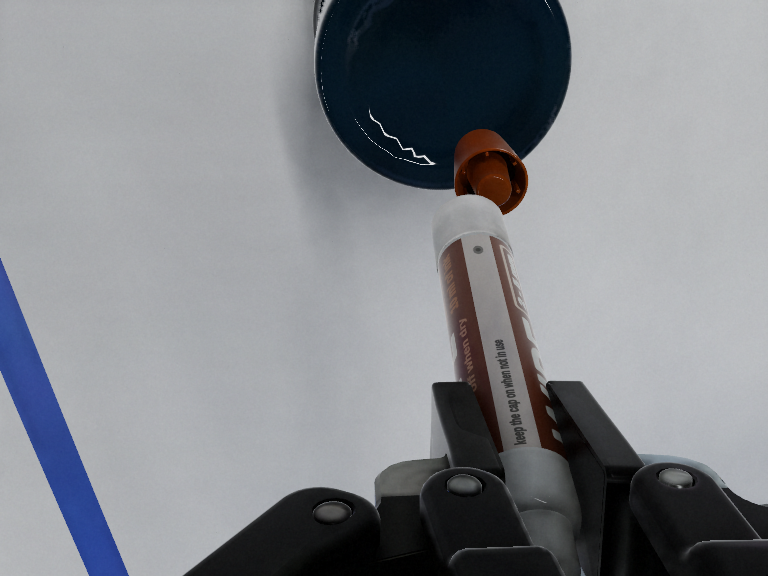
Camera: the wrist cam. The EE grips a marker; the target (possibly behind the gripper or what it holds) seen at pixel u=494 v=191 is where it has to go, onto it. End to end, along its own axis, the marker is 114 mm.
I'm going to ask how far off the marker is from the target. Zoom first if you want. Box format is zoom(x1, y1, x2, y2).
zoom(380, 150, 560, 330)
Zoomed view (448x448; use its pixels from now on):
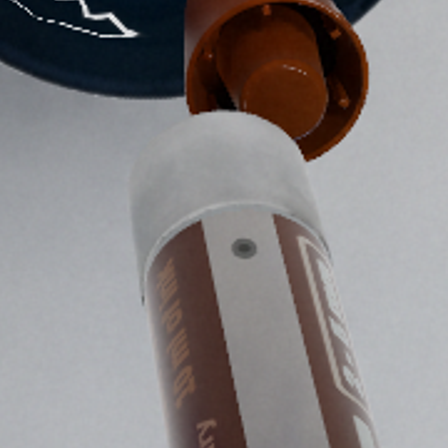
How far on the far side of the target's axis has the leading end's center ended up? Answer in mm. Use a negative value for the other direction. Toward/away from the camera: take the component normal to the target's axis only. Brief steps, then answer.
Leading end at (216, 187), target at (284, 103)
Gap along the axis ≈ 5.9 mm
Pushed straight on, it lands at (210, 164)
Its miss has a component of 35.6 px further from the camera
Scale that way ≈ 9.29 px/mm
Offset = 35.6 / 9.29 = 3.8 mm
=> 3.8
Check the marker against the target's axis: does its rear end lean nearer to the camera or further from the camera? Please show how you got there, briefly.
If it were straight, the marker would be seen about 24° from end-on
It's seen about 34° from end-on
Its rear end leans 34 - 24 = 10° further from the camera, so its leading end points nearer to the camera
=> Further
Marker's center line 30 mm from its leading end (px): (256, 374)
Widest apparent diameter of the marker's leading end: 183 px
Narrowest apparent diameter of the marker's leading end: 151 px
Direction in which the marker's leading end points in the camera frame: [-0.04, -0.60, 0.80]
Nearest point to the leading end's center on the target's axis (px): (292, 125)
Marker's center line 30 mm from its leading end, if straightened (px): (252, 323)
